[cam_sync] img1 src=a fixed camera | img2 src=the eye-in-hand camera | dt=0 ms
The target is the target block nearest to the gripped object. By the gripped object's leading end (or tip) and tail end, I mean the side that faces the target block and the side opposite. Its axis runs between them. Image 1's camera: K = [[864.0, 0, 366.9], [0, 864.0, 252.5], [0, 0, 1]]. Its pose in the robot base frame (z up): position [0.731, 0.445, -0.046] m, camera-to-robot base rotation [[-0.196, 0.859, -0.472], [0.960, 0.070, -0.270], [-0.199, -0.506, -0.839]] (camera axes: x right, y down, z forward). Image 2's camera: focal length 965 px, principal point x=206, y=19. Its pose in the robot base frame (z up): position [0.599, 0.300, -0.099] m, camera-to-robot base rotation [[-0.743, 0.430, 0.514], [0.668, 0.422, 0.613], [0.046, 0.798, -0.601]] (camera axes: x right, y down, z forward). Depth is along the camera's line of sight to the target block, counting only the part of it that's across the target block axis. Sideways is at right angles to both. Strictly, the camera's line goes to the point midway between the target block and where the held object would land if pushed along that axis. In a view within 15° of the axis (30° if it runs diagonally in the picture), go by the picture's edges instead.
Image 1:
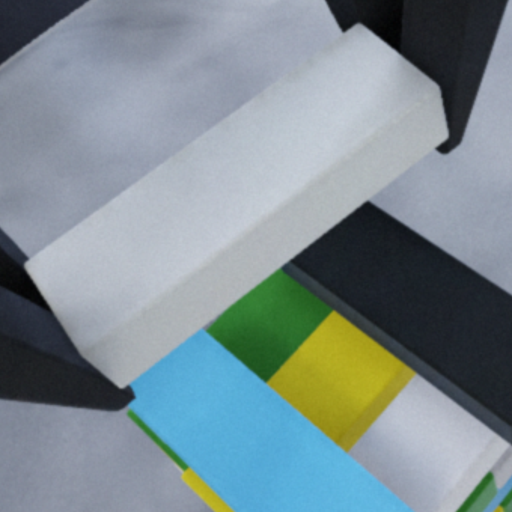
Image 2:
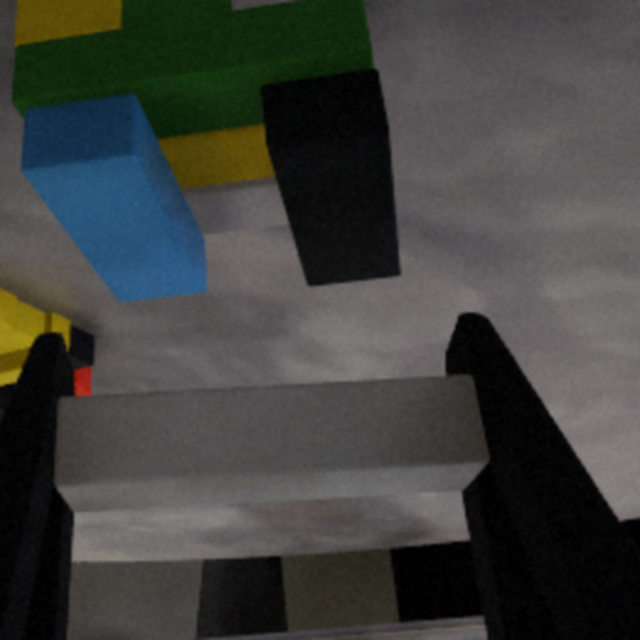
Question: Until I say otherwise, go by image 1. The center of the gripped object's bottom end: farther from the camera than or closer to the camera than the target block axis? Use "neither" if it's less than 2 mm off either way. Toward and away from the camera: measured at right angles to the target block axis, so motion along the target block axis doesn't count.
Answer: farther
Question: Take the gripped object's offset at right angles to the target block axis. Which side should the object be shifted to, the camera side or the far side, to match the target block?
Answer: The camera side, 5 mm.
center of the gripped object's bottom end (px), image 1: x=258, y=220
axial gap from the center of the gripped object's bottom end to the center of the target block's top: 38 mm
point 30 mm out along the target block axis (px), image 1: x=278, y=287
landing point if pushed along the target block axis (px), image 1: x=329, y=345
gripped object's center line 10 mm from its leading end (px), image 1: x=232, y=174
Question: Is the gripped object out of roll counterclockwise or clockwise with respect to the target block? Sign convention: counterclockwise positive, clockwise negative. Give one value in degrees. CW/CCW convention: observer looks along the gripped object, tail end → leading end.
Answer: -9
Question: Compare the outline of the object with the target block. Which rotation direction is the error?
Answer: Clockwise
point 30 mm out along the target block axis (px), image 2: x=237, y=352
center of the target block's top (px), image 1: x=331, y=375
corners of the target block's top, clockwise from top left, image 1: x=332, y=308, x=405, y=365, x=330, y=448, x=258, y=385
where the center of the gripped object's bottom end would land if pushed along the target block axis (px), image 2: x=243, y=144
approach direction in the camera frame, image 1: [0.20, 0.51, 0.84]
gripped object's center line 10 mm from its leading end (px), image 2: x=270, y=487
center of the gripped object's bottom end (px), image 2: x=263, y=403
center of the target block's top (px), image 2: x=224, y=159
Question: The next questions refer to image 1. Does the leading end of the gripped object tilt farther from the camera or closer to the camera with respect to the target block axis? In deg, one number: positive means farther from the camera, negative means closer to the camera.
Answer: 0
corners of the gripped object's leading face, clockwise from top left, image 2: x=56, y=395, x=473, y=372, x=449, y=409, x=74, y=430
